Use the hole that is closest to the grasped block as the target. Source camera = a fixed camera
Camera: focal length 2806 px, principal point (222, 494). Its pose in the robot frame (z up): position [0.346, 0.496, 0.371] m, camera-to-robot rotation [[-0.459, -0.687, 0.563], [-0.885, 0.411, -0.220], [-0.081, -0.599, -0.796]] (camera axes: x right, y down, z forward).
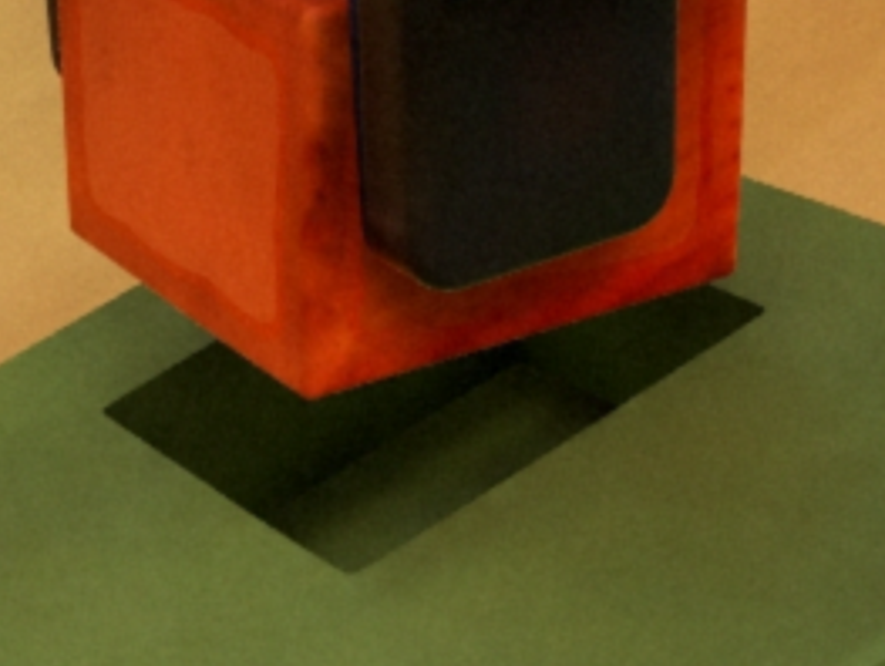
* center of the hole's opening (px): (416, 364)
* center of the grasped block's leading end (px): (390, 255)
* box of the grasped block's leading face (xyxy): [58, 134, 741, 405]
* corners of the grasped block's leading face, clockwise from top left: (58, 235), (457, 134), (741, 277), (307, 405)
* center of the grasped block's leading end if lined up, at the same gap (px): (383, 257)
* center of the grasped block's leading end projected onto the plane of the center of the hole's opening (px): (423, 362)

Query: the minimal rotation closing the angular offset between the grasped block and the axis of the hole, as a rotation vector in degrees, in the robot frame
[-14, 2, 6]

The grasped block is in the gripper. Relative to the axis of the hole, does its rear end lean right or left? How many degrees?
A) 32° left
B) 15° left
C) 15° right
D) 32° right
C

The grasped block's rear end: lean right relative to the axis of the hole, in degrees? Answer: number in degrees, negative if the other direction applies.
+15

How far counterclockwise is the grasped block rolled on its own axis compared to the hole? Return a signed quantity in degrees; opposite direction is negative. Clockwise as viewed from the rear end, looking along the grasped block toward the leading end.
-1

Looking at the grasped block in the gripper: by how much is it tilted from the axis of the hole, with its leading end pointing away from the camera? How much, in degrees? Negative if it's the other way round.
-3

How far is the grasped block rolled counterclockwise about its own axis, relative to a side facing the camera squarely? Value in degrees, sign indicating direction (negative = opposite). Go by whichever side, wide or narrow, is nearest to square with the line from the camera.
+33

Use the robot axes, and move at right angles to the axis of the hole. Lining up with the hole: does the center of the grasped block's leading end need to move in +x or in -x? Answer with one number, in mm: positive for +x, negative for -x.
0
